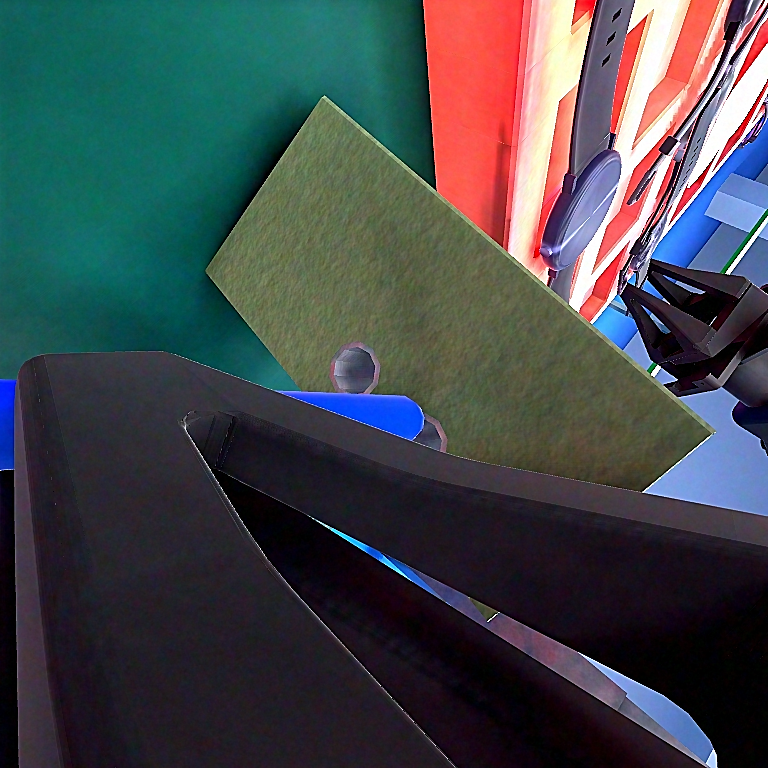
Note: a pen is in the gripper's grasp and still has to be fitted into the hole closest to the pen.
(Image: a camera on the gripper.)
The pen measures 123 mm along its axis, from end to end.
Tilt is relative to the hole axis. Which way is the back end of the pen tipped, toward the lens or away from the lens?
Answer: Away from the lens
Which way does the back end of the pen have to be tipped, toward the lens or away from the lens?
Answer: Toward the lens
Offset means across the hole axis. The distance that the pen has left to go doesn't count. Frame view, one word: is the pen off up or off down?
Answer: up
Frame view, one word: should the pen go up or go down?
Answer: down
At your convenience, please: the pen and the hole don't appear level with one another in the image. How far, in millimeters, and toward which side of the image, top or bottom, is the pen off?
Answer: Toward the top, 4 mm
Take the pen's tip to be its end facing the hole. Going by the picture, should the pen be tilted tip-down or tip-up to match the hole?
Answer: tip-up
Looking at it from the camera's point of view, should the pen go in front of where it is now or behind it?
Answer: behind
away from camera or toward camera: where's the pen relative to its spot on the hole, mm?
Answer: toward camera, 3 mm
